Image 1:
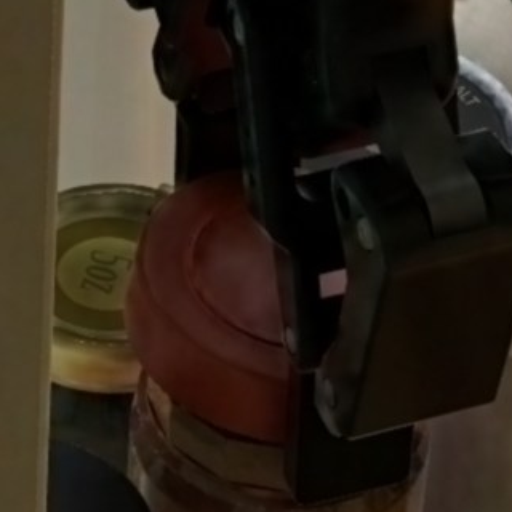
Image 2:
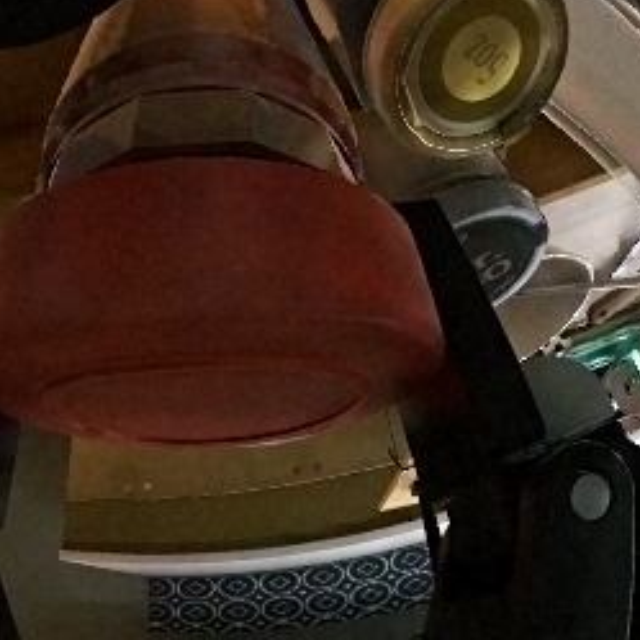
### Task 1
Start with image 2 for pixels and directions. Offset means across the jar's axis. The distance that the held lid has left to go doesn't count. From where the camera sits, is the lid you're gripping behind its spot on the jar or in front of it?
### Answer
In front
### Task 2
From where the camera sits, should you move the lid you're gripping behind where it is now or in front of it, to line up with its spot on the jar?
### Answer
Behind
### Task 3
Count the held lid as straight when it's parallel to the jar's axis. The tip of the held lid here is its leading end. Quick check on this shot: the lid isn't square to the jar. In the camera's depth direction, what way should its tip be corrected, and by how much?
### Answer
Away from the camera, 8°
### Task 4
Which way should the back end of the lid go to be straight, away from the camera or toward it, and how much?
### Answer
Toward the camera, 8 degrees.
